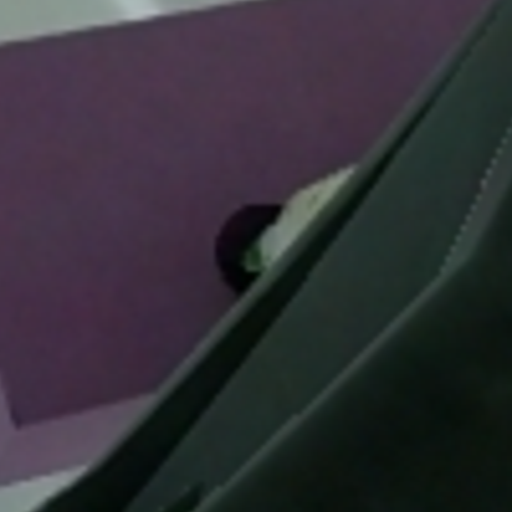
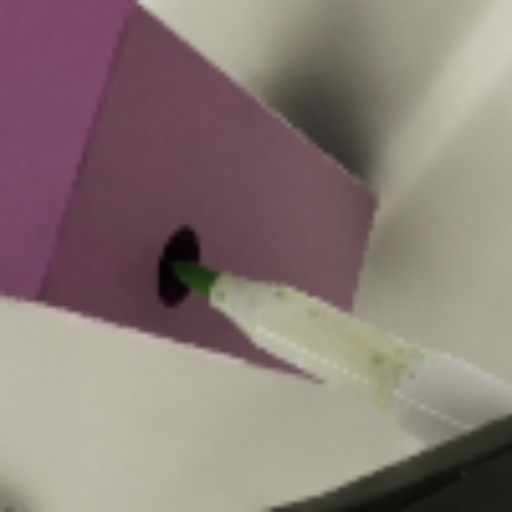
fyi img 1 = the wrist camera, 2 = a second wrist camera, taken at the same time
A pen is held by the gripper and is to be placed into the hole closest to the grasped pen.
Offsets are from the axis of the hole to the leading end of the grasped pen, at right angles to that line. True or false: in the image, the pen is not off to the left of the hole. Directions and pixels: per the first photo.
False
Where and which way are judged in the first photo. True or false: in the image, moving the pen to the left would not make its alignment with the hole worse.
False
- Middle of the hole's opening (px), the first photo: (271, 255)
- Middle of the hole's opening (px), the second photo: (179, 266)
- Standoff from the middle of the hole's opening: 0.6 mm
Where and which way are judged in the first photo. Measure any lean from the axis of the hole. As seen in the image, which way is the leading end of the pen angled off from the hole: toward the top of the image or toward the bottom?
top
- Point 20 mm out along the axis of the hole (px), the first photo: (347, 166)
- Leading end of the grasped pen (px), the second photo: (174, 265)
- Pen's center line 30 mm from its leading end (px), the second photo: (374, 367)
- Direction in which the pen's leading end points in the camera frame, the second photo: [-0.87, -0.36, 0.35]
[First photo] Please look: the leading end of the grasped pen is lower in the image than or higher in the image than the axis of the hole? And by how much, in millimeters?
Lower, 1.1 mm
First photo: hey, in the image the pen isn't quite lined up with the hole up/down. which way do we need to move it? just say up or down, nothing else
up
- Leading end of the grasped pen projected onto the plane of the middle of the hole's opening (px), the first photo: (248, 263)
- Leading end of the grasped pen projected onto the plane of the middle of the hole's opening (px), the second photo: (170, 264)
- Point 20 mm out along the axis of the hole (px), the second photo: (318, 295)
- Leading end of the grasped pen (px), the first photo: (250, 261)
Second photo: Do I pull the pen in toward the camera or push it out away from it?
Push it out away from the camera, 2.4 mm.
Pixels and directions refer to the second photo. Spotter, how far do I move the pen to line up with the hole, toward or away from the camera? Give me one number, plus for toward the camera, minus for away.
-2.4 mm
